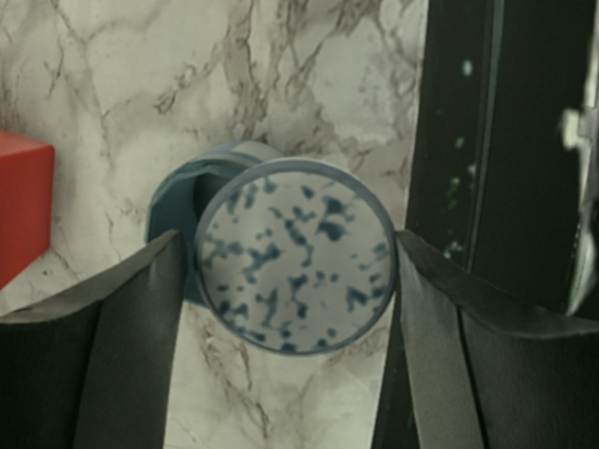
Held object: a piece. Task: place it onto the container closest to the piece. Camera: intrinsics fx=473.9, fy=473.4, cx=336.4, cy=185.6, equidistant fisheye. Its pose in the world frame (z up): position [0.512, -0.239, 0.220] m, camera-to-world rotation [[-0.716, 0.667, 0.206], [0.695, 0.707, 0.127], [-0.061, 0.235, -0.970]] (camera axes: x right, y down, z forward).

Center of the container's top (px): [212, 244]
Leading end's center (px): [297, 256]
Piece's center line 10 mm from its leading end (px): [295, 266]
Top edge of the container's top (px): [207, 168]
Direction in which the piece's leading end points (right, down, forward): [-0.03, -0.14, 0.99]
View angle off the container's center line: 28°
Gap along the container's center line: 18.4 mm
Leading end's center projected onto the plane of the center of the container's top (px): [304, 237]
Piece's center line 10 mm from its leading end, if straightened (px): [292, 268]
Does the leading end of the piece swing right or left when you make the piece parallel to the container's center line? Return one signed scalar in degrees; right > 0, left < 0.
5
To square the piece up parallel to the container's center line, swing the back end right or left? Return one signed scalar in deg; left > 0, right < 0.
5
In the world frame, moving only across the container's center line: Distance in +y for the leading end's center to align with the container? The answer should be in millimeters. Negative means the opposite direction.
-21.6
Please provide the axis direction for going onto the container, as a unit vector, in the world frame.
[0.00, 0.00, -1.00]
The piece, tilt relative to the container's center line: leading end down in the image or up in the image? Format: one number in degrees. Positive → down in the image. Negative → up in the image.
5
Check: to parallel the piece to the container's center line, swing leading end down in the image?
No
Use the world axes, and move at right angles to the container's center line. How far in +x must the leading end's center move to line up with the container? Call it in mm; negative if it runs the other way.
28.0
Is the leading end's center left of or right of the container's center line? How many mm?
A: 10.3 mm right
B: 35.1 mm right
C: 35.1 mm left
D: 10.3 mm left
B
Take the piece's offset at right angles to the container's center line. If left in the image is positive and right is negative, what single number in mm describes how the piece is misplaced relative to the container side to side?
-35.1 mm
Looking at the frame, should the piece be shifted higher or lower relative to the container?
Lower
